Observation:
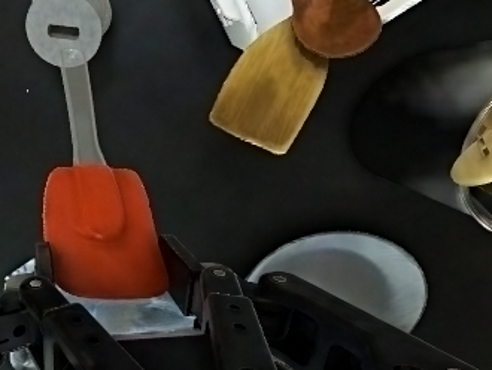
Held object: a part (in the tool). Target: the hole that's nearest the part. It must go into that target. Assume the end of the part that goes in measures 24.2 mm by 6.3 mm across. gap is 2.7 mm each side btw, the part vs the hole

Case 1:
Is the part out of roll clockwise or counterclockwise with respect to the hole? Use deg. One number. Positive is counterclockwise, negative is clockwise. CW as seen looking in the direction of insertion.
-3

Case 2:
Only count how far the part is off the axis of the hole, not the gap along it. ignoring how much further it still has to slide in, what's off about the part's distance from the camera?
it's too far

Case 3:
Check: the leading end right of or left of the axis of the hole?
right

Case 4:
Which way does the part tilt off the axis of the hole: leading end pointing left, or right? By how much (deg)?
11 degrees left

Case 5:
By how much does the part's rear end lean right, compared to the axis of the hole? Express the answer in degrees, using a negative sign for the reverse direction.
11

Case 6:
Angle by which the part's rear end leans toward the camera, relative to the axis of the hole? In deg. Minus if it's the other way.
14

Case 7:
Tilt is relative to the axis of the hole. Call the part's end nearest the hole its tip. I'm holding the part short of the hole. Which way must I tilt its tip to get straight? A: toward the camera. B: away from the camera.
A
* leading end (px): (70, 50)
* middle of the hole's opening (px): (63, 32)
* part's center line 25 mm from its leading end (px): (73, 62)
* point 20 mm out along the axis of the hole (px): (59, 45)
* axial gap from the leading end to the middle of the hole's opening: 13.4 mm
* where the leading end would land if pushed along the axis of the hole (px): (73, 41)
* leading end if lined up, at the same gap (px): (60, 41)
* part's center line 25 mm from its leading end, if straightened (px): (65, 67)
